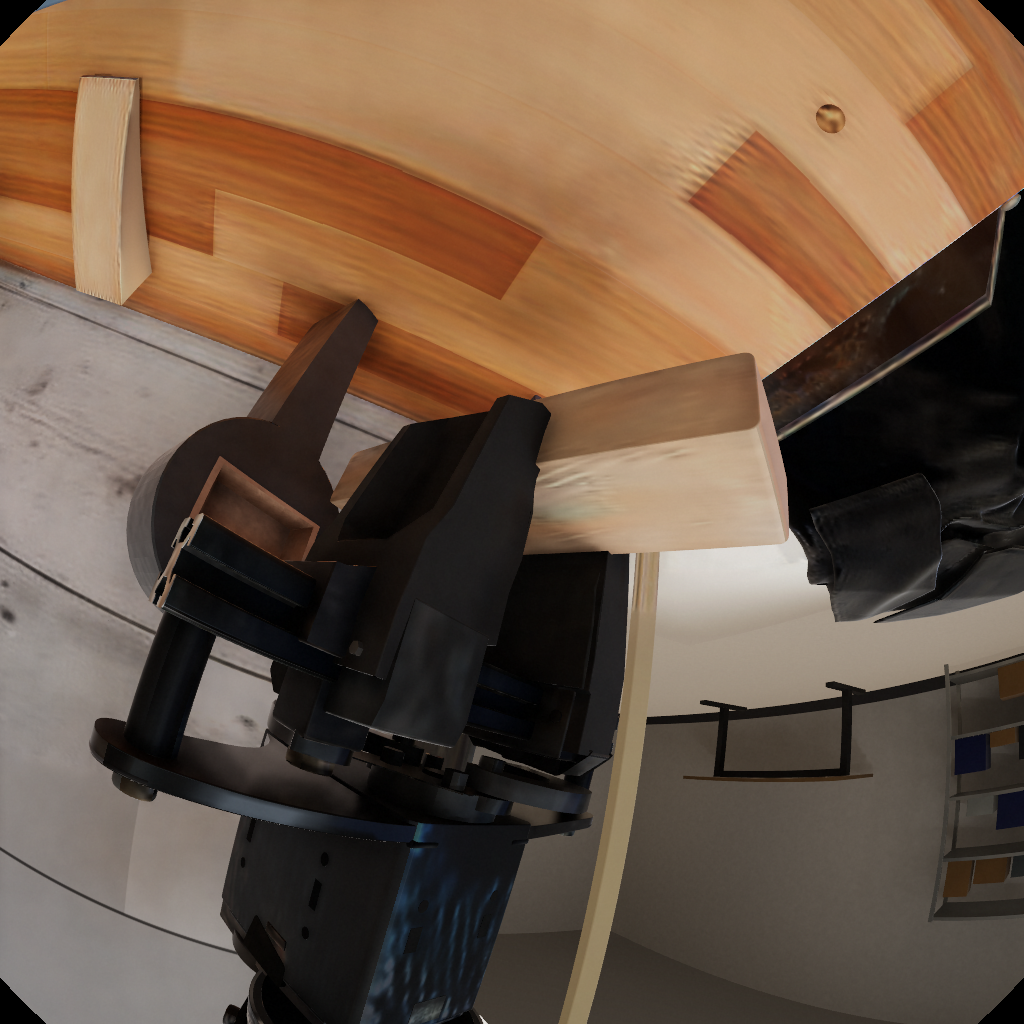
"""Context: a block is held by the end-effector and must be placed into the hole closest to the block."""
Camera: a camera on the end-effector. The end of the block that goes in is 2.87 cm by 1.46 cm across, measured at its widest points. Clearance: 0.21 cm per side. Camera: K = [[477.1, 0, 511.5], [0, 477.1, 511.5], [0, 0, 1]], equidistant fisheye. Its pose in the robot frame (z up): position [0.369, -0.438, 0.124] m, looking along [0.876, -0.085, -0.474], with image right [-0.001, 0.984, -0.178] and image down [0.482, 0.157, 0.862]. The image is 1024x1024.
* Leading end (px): (381, 509)
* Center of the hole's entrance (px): (257, 528)
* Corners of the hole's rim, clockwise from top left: (223, 463), (314, 527), (291, 587), (191, 529)
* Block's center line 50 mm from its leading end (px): (548, 483)
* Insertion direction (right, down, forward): [-0.86, 0.10, 0.50]
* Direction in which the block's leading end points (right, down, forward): [-0.79, 0.09, 0.61]

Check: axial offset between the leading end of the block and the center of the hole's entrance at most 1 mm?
No
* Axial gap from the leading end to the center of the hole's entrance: 24.8 mm
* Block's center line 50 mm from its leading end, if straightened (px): (564, 483)
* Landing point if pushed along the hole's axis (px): (323, 517)
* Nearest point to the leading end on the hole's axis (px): (310, 520)

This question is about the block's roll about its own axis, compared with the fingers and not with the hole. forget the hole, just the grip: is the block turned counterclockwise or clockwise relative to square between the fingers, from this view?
clockwise

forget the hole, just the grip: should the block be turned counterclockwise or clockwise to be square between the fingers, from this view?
counterclockwise

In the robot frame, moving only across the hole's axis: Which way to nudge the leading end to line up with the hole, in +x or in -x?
-x

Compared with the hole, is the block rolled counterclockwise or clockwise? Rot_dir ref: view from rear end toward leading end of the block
Clockwise

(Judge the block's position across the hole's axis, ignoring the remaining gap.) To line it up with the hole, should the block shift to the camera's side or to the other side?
the camera's side

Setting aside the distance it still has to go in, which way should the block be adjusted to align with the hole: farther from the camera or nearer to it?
Nearer

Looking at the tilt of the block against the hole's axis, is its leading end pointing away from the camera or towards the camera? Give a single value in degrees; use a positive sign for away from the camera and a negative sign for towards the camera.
7

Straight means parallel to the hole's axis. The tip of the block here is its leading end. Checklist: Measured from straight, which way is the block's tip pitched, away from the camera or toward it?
The tip is pitched 7° away from the camera.

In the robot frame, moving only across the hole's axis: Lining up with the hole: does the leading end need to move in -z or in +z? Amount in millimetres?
+z, 13.3 mm

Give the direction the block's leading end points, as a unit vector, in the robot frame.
[0.58, -0.81, -0.07]

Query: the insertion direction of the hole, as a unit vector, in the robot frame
[0.49, -0.87, 0.00]
